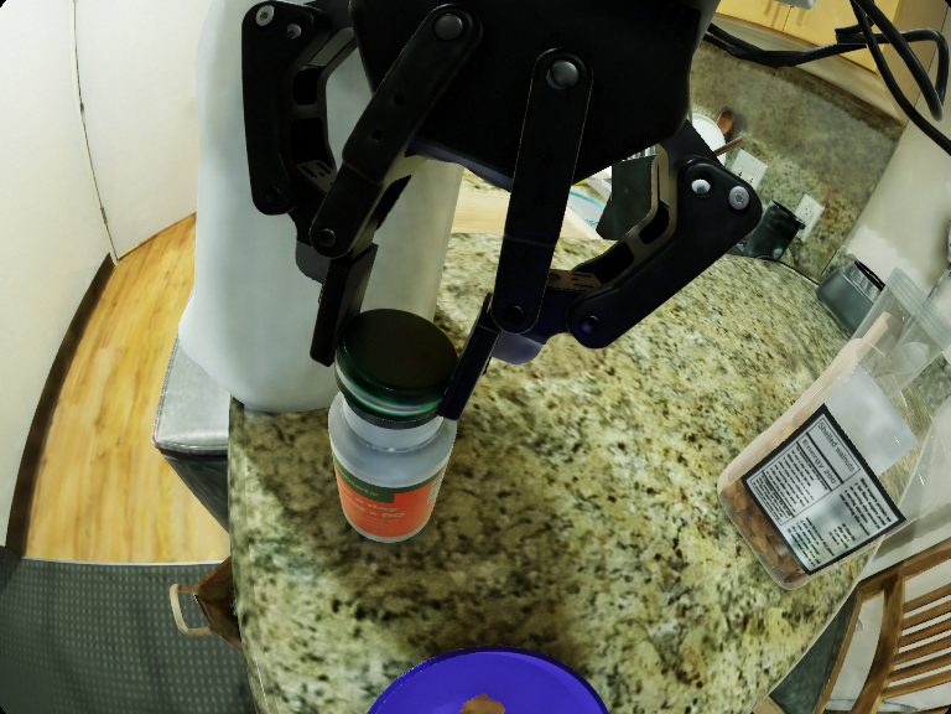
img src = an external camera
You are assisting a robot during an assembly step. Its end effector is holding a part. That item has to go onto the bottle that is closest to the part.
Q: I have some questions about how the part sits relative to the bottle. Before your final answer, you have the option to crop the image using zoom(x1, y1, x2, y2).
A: zoom(300, 300, 520, 520)
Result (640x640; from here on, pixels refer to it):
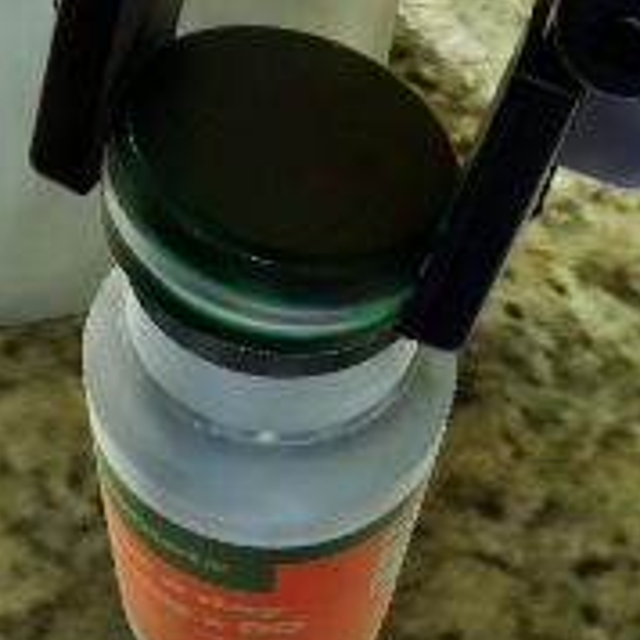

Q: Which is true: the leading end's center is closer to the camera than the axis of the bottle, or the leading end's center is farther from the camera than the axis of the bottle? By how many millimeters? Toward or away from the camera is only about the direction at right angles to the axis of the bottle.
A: closer, 0.1 mm

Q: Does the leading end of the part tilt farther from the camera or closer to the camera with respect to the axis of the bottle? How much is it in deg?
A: closer, 4.4°

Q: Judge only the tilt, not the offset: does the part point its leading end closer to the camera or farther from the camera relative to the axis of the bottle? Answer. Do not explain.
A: closer

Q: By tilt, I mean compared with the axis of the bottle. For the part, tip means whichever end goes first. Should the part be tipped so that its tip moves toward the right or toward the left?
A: Its tip should move toward the right.

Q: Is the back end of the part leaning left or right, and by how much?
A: Right, 9.5°
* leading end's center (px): (266,219)
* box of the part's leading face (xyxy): [97, 104, 428, 358]
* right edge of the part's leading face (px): (428,253)
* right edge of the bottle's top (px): (436,258)
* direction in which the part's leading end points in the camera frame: [-0.36, 0.71, 0.61]
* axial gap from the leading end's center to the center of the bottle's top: 4.5 mm
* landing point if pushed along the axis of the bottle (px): (264,244)
